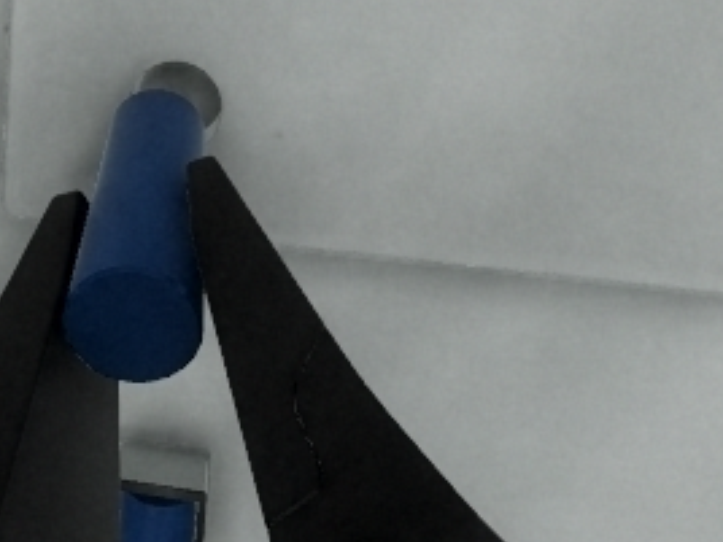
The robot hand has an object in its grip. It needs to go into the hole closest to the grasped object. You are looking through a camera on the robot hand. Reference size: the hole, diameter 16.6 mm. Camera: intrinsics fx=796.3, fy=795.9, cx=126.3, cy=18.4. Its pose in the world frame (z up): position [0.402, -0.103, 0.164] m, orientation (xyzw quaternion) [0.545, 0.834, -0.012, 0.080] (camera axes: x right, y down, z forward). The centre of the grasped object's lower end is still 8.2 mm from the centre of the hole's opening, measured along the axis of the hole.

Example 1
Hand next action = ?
Swing the object's back end 3 degrees to the left and 14 degrees toward the top of the picture, pivoting on its leading end. Shift the object 2.3 mm to the right and 2.7 mm toward the top of the picture. Then push it straight in.

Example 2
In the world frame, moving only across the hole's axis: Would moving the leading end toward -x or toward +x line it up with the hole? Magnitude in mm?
-x, 3.4 mm

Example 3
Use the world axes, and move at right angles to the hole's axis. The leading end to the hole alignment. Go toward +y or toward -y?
+y

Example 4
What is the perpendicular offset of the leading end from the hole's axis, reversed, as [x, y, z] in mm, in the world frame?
[-3.4, 1.0, 0.0]

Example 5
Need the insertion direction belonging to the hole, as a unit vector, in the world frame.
[0.00, 0.00, -1.00]

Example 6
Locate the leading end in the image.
(157, 131)

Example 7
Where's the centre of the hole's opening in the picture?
(175, 107)

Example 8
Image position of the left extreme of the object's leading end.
(110, 130)

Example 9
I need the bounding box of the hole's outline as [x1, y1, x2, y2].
[129, 61, 221, 152]

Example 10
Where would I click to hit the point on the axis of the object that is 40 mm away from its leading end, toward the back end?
(137, 273)

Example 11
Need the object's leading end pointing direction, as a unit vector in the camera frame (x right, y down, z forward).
[0.10, -0.31, 0.94]

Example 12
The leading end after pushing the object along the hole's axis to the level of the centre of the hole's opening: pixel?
(162, 121)

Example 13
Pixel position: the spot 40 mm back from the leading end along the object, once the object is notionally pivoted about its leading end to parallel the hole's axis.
(122, 198)

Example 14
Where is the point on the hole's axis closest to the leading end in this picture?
(170, 115)

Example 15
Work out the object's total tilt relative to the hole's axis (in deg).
15 degrees
